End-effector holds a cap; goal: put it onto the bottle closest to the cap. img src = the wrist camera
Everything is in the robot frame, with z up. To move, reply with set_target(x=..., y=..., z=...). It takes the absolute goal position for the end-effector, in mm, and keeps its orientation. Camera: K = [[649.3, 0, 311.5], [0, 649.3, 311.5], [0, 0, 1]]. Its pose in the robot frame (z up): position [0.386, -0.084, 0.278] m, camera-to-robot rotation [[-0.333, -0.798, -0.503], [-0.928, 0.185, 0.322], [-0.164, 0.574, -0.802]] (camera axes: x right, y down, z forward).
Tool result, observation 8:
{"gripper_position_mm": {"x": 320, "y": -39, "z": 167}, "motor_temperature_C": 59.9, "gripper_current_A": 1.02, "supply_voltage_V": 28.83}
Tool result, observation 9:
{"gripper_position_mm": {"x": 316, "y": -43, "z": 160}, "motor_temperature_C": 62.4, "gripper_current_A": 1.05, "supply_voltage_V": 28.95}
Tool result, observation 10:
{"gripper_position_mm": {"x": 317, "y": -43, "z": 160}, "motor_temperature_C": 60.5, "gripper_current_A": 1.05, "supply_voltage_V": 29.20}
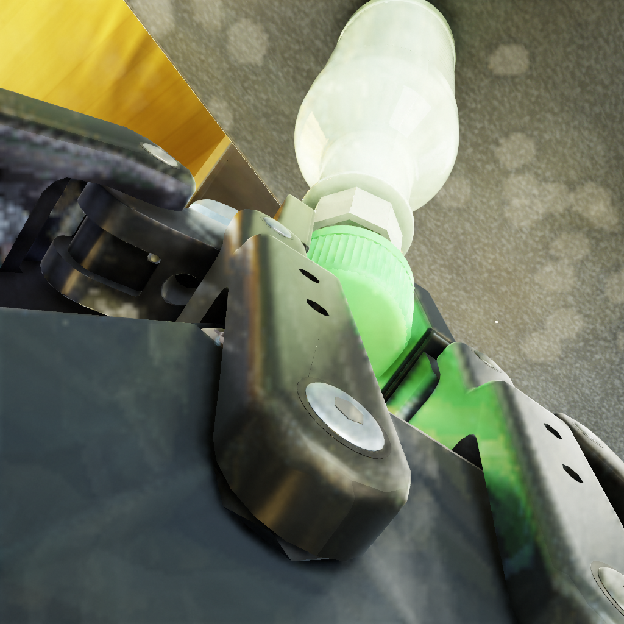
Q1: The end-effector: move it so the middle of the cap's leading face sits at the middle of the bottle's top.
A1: set_target(x=317, y=-42, z=150)
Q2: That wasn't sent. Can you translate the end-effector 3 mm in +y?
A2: set_target(x=317, y=-40, z=160)
